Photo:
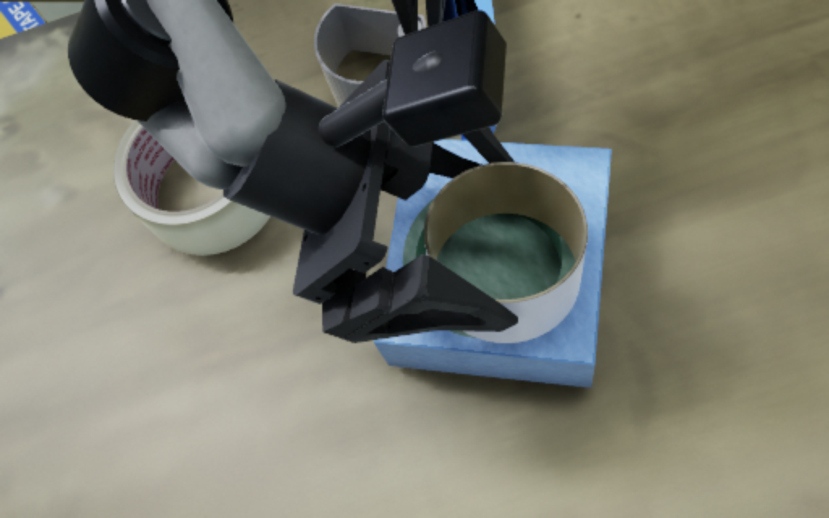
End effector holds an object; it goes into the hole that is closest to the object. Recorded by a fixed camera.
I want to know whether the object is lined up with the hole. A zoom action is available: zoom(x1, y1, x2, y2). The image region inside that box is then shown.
zoom(390, 120, 730, 460)
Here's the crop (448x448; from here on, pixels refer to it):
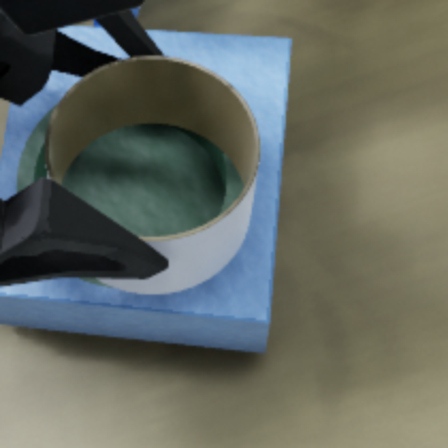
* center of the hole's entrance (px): (128, 179)
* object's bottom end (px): (151, 203)
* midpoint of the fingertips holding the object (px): (164, 173)
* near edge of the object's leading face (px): (167, 293)
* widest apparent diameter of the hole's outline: 194 px
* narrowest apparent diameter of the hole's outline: 177 px
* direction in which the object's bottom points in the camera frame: [0.09, 0.48, 0.87]
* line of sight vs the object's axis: 27 deg
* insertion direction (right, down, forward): [0.15, 0.37, 0.92]
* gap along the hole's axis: 5.9 mm
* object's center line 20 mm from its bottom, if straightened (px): (148, 185)

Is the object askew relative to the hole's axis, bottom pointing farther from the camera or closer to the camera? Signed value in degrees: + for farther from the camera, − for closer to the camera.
-6

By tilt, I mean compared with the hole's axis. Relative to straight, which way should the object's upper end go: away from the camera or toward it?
Its upper end should go toward the camera.

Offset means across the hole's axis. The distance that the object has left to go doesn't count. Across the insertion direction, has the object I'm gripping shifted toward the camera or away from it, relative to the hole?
It has shifted toward the camera.

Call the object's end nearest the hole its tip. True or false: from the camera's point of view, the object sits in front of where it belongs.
True
